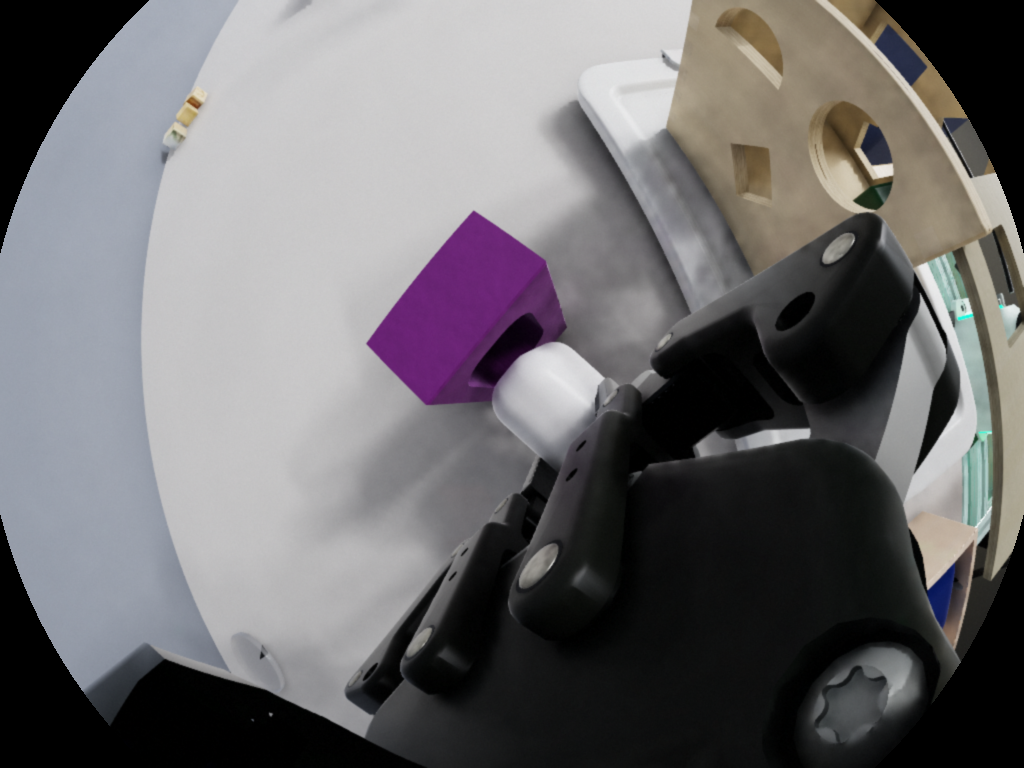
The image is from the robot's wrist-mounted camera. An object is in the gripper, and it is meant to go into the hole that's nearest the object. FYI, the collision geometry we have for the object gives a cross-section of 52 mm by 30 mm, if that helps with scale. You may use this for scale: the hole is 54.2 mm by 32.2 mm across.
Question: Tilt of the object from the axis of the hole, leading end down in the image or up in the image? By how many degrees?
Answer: up, 1°
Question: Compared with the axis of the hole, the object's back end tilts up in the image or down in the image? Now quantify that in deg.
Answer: down, 1°
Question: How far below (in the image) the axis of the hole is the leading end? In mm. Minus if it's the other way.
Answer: 0
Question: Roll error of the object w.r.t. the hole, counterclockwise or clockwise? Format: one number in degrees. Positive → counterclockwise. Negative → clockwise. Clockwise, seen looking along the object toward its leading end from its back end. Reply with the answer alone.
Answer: 13
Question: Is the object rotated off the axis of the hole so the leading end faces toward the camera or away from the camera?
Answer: toward
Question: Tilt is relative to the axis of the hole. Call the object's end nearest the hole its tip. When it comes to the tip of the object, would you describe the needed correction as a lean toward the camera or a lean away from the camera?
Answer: Away
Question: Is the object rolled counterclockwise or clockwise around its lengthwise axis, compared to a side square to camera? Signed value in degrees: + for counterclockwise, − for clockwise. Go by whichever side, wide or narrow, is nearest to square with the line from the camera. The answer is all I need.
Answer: 17
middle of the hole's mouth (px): (510, 355)
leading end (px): (519, 363)
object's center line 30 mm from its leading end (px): (577, 415)
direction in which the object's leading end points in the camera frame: [-0.74, -0.67, 0.08]
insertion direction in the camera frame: [-0.74, -0.65, 0.17]
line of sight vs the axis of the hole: 77°
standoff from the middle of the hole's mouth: 4 mm
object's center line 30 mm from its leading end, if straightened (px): (578, 415)
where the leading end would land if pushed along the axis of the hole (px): (511, 356)
